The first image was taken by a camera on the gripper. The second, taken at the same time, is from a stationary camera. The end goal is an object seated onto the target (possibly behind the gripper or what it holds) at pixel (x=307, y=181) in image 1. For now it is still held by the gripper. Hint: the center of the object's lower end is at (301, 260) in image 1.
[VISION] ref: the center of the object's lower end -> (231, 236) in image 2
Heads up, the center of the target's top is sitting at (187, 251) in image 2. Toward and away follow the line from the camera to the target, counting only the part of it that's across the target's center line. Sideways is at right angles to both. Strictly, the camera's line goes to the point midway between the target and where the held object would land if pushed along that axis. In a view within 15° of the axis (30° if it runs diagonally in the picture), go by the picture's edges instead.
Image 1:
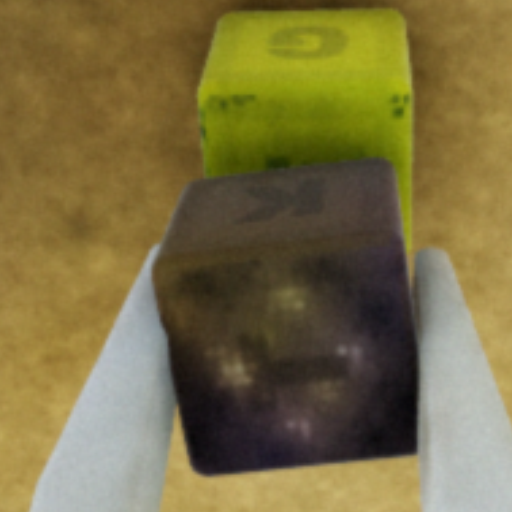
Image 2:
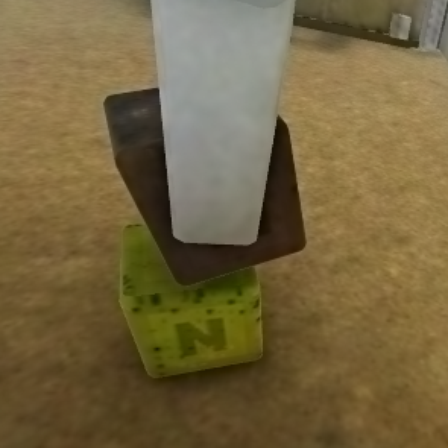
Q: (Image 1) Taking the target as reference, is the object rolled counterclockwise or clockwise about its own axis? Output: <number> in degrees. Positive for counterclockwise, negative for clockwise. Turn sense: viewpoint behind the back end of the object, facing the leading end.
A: 6
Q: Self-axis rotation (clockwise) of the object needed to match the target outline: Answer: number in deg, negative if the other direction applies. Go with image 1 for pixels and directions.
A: 6
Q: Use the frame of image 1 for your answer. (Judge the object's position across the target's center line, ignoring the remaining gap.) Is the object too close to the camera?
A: No.
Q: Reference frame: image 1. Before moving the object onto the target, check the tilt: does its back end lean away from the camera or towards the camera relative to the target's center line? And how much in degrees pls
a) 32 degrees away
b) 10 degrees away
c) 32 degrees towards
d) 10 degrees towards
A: d
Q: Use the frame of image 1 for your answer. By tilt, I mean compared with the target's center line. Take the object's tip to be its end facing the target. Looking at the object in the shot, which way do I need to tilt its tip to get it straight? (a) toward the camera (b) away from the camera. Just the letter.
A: a
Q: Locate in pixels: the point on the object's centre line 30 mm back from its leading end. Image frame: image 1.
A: (293, 343)
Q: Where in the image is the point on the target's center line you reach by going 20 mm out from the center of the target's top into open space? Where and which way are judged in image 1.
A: (302, 246)
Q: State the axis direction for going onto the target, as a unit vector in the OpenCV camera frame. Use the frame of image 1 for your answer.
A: [0.04, -0.47, 0.88]
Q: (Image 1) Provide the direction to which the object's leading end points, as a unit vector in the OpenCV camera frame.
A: [0.04, -0.31, 0.95]
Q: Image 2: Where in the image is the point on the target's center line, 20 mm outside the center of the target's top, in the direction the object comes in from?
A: (175, 190)
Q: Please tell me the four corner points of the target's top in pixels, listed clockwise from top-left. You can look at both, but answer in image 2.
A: (121, 222), (239, 216), (258, 283), (119, 298)
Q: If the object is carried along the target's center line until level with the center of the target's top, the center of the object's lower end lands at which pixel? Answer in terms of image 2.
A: (233, 250)
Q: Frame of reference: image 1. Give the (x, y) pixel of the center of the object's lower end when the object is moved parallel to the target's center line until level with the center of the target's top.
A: (303, 243)
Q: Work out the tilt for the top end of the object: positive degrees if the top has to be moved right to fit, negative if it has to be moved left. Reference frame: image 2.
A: +10°
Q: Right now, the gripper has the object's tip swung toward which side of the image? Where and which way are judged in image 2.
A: Right
